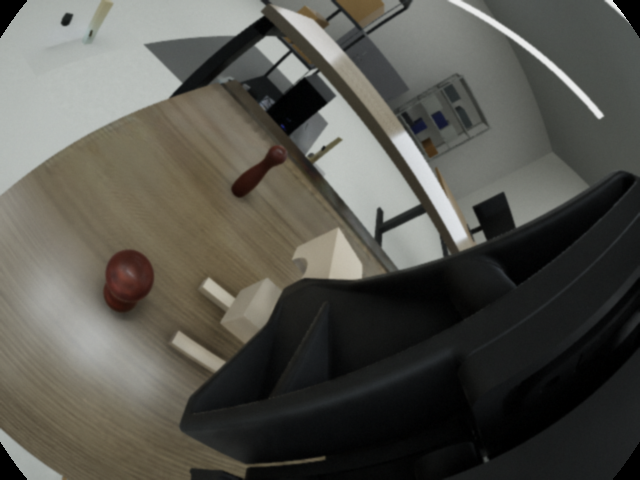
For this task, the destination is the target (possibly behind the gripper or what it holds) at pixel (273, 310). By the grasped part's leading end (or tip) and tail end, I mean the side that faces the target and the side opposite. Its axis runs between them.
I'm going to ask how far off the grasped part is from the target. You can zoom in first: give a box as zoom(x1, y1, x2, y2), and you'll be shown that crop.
zoom(210, 210, 380, 380)
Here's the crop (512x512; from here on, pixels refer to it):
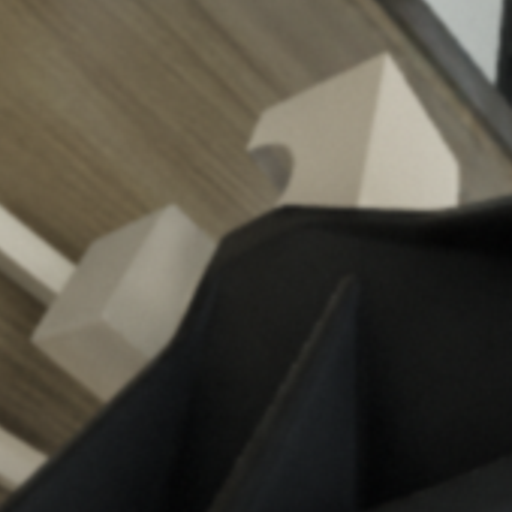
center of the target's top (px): x=190, y=301
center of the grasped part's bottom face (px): x=270, y=265
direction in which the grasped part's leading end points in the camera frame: [-0.84, 0.40, 0.37]
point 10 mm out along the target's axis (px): x=224, y=290
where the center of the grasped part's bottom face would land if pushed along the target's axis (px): x=196, y=291
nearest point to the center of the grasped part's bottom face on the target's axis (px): x=264, y=276
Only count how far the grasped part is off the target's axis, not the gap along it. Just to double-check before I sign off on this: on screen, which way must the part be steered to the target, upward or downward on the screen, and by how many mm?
Downward, 1.6 mm
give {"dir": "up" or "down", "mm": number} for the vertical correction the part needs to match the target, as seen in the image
{"dir": "down", "mm": 1.6}
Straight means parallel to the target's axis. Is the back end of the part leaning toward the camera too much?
No
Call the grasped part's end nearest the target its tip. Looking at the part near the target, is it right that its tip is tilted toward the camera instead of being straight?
Yes
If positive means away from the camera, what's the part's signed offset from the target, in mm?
+2.2 mm
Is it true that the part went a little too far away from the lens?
Yes
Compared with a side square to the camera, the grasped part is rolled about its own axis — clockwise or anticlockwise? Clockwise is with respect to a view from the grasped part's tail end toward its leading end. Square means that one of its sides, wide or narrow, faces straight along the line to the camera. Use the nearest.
anticlockwise
